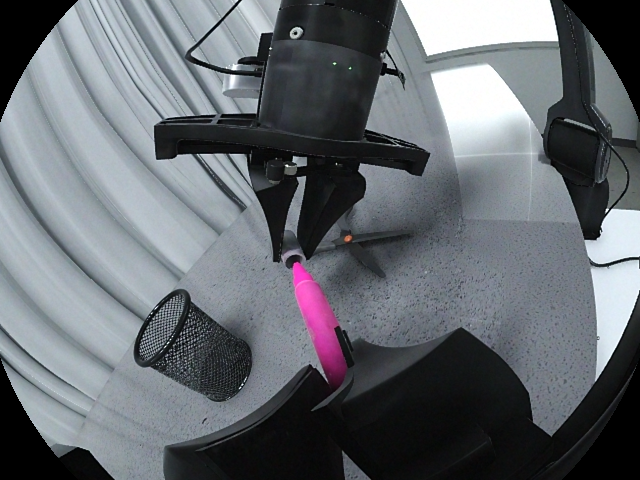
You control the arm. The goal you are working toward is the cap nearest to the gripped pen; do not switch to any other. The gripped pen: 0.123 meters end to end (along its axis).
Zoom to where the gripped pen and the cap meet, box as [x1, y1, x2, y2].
[240, 220, 340, 320]
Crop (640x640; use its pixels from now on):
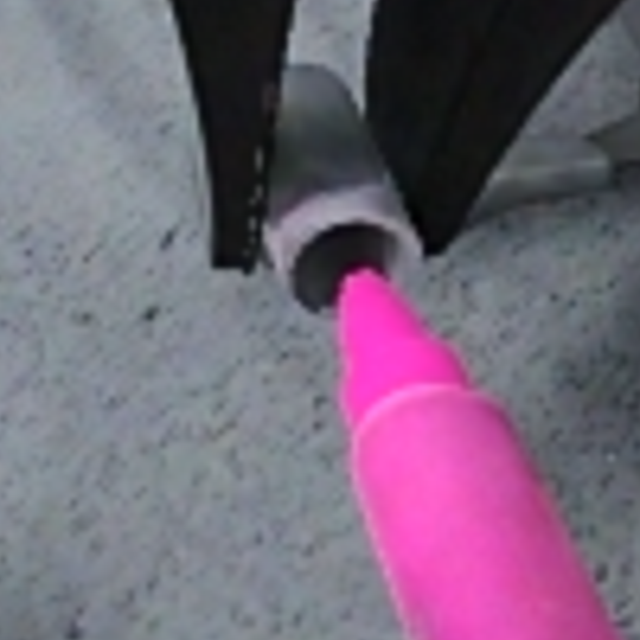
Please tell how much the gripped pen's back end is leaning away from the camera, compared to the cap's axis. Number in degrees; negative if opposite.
+2
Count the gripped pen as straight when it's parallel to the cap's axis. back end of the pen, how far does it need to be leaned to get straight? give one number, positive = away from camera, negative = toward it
-2°
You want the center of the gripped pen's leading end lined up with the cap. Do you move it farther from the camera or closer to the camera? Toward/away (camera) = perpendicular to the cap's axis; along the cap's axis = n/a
Farther
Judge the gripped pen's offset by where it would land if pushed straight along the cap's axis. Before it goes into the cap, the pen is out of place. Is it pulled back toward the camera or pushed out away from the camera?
Pulled back
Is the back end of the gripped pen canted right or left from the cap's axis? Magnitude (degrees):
0 deg
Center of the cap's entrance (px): x=349, y=271
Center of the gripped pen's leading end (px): x=357, y=275
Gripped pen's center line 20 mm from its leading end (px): x=411, y=407
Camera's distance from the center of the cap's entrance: 15.5 cm
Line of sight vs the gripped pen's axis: 40 deg
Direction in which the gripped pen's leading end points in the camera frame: [-0.32, -0.52, 0.79]
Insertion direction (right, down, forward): [-0.31, -0.49, 0.82]
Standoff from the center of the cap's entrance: 4.0 mm
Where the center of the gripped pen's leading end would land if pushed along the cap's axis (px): x=348, y=253
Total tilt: 2 deg
